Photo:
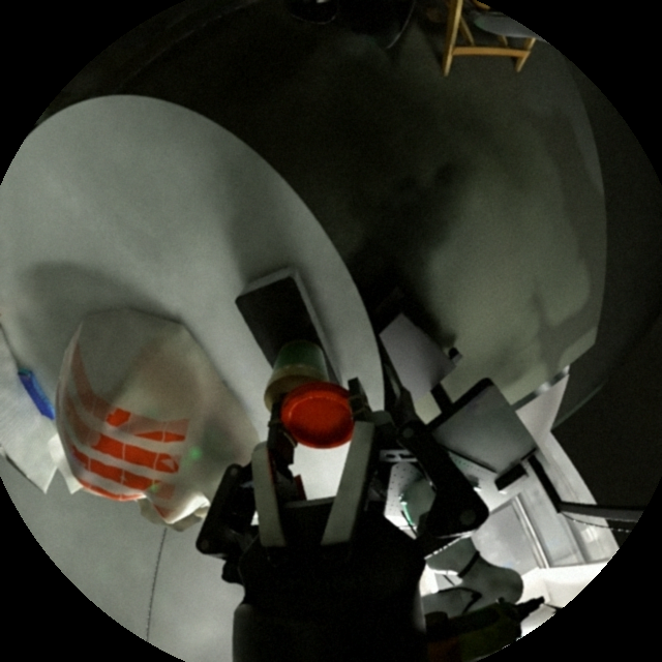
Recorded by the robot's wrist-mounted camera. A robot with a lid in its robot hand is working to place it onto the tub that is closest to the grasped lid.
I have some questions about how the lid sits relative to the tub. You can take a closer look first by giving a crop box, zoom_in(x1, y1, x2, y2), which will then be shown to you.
zoom_in(230, 280, 450, 500)
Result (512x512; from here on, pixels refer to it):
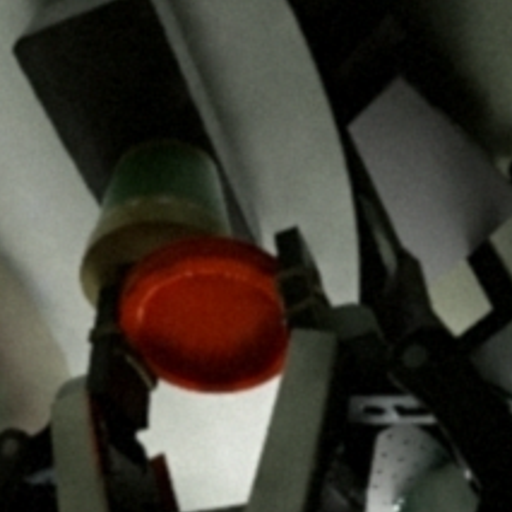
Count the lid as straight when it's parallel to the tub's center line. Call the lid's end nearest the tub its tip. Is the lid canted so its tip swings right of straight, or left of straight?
Right
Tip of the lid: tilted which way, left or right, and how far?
6.3° to the right
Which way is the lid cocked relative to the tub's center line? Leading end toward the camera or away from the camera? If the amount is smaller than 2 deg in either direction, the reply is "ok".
Away
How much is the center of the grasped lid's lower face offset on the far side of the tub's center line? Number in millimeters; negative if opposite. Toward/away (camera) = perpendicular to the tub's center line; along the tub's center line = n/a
2
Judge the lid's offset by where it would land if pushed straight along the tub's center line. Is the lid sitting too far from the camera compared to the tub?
Yes
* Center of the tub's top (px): (160, 284)
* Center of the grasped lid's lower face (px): (213, 315)
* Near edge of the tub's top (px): (157, 220)
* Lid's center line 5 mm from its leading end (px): (212, 327)
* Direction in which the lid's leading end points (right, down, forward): [0.03, -0.34, 0.94]
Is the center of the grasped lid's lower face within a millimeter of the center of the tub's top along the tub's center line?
No
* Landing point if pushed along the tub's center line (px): (211, 290)
